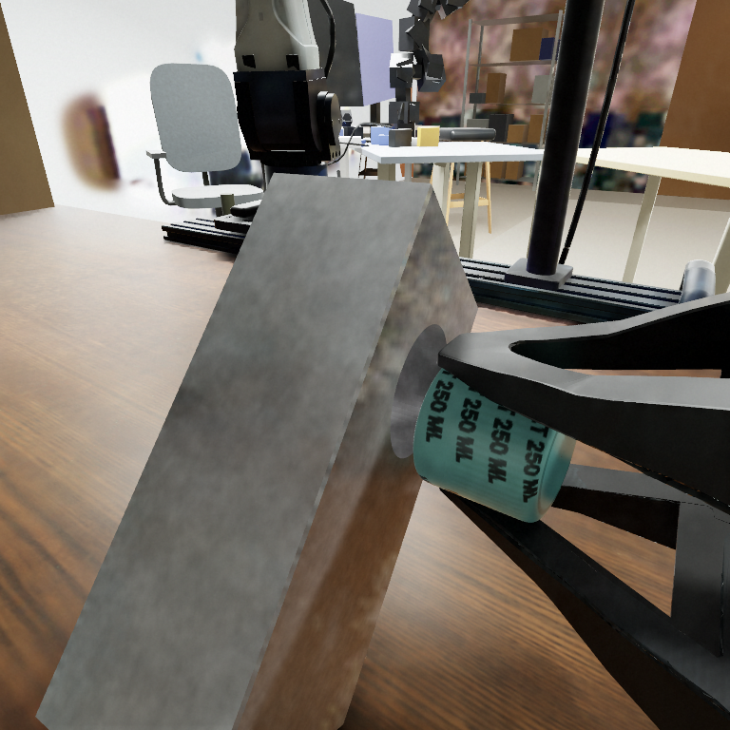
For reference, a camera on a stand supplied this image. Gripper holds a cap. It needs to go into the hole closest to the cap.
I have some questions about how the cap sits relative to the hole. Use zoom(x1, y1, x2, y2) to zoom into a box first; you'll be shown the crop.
zoom(340, 300, 620, 580)
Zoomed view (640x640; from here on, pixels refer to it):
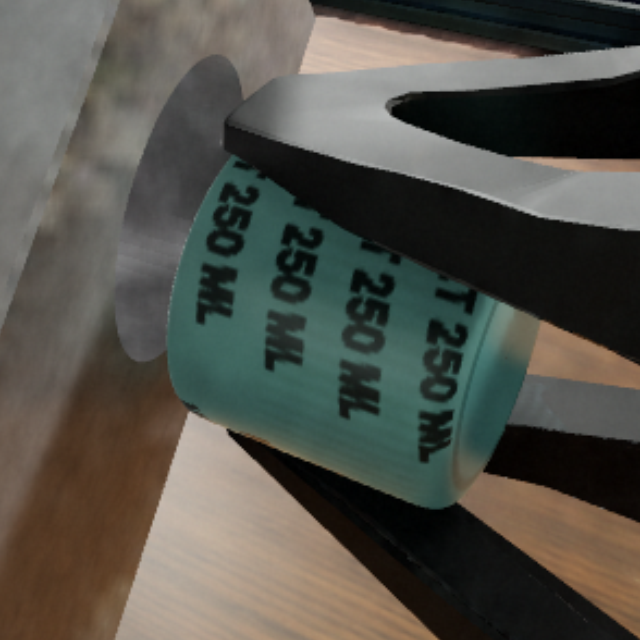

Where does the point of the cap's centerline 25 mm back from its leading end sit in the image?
(471, 345)

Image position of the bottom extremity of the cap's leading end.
(193, 410)

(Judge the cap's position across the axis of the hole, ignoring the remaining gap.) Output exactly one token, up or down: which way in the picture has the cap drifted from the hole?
down

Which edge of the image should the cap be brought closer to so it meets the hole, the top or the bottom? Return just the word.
top

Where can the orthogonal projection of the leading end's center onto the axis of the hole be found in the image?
(241, 224)

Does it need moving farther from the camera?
No.

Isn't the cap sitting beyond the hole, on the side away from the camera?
Yes

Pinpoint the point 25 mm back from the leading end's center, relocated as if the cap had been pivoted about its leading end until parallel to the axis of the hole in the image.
(479, 334)

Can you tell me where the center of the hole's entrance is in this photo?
(185, 209)

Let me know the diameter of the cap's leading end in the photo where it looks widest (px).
307 px

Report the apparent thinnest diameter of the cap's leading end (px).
124 px

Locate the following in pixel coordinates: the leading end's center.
(241, 264)

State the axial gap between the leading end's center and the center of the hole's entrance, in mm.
6 mm

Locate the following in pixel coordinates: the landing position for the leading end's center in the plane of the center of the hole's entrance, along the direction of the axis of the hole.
(186, 249)

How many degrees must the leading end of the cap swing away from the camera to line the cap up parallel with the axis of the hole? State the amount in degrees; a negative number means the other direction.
-8

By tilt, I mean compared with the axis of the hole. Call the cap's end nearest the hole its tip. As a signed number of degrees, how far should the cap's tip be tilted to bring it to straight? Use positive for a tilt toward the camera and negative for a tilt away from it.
+8°
